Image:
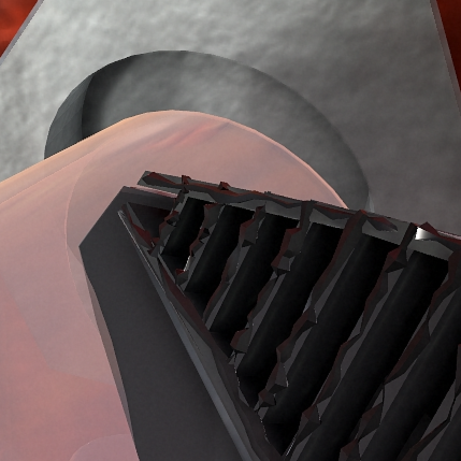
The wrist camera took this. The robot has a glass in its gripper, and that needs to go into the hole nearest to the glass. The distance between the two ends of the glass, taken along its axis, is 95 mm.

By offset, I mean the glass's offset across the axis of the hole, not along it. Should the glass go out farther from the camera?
No

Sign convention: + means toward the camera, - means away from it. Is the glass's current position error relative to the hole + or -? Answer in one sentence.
The error is -.

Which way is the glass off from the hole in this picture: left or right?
right

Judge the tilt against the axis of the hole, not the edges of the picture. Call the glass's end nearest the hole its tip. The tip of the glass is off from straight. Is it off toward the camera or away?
away

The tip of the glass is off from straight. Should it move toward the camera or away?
toward

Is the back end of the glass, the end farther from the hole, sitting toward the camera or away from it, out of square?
Toward the camera

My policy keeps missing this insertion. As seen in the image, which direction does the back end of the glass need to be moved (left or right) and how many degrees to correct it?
Right, 14.6 degrees

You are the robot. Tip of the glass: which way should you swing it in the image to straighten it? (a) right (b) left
b
